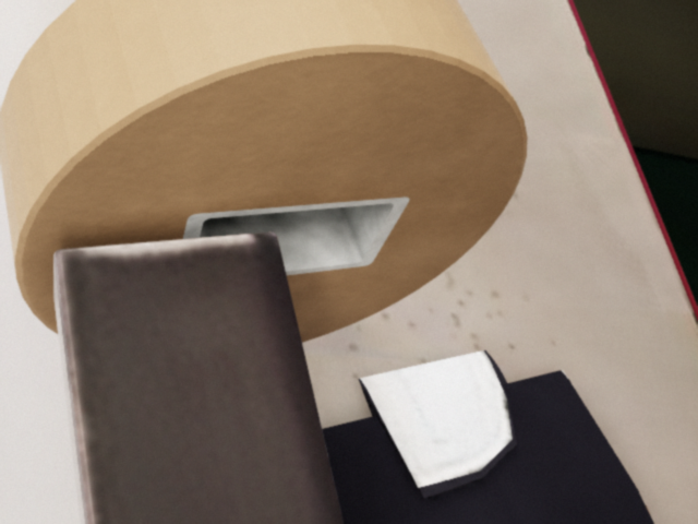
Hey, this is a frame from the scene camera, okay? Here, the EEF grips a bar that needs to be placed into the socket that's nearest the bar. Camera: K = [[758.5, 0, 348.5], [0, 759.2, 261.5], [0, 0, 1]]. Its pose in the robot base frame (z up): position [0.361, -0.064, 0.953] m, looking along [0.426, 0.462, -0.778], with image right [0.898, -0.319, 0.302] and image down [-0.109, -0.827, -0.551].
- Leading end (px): x=164, y=261
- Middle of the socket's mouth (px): x=291, y=243
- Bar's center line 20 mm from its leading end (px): x=181, y=358
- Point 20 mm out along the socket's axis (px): x=319, y=322
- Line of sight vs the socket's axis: 59.6 degrees
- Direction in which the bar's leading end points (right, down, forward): [-0.24, -0.91, 0.34]
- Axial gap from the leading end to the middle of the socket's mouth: 2.9 mm
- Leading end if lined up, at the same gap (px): x=295, y=254
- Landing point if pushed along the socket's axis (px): x=161, y=249
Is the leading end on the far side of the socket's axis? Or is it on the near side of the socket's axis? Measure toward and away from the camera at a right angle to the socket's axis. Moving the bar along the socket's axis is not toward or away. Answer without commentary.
Near side
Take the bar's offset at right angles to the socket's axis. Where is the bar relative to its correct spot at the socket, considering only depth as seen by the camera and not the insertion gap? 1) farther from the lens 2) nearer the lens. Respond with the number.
2
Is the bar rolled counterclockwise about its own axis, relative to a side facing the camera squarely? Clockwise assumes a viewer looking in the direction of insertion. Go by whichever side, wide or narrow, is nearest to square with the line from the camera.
No
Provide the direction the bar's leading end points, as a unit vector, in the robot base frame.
[0.03, 0.99, 0.17]
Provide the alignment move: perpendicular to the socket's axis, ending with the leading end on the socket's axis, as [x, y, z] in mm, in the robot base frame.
[28.4, 0.0, -2.6]
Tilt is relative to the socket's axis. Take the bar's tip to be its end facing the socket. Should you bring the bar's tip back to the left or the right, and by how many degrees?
The left, 4.6°
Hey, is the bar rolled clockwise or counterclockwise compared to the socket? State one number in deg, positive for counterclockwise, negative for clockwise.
1.6
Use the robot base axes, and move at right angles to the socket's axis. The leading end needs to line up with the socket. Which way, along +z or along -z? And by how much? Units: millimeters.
2.6 mm -z
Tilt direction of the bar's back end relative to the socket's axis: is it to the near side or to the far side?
Far side
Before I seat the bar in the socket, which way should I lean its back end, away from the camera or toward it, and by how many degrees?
Toward the camera, by 8.5 degrees.
